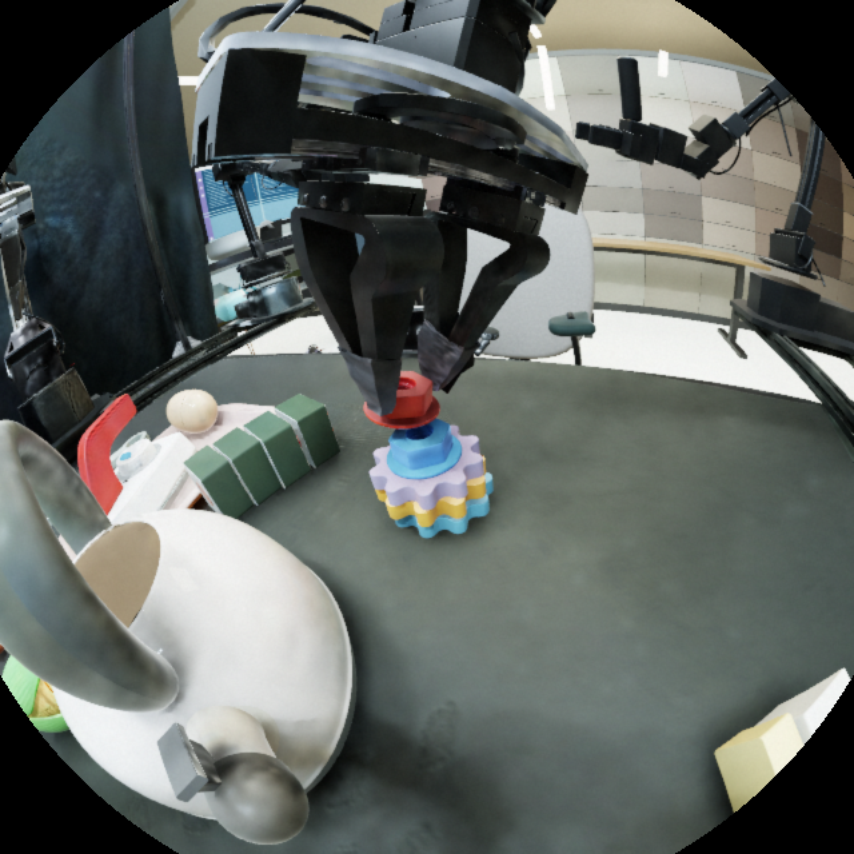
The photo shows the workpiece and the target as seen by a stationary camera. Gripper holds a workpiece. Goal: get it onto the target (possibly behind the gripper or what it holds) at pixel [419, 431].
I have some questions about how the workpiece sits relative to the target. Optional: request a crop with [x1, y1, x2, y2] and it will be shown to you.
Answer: [350, 360, 520, 530]
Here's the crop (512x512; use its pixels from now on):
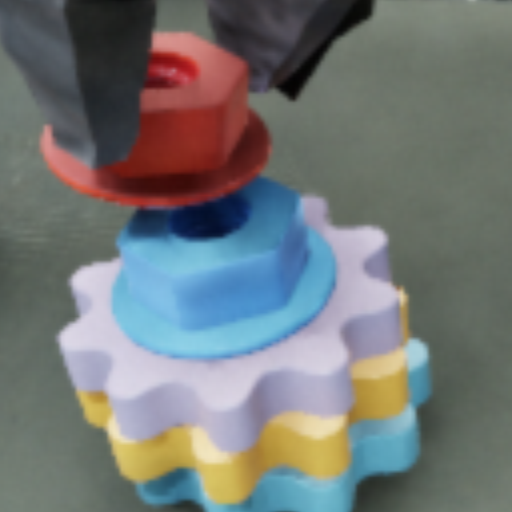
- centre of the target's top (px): (209, 214)
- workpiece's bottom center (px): (156, 146)
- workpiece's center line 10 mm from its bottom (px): (157, 87)
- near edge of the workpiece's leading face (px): (167, 211)
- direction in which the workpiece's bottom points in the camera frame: [-0.05, 0.83, 0.56]
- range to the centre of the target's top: 14.7 cm
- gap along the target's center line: 0.0057 m
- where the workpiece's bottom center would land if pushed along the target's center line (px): (163, 178)
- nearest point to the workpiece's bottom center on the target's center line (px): (202, 180)
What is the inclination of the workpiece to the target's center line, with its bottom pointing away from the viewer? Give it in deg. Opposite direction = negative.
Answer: 3
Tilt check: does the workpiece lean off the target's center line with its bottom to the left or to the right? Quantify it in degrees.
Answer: left, 12°
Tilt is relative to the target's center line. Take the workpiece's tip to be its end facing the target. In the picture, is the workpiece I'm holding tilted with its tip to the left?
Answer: Yes
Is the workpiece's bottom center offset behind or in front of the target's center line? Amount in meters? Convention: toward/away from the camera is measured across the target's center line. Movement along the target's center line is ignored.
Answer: behind, 0.0127 m
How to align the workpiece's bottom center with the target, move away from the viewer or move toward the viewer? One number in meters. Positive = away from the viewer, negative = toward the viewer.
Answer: -0.0127
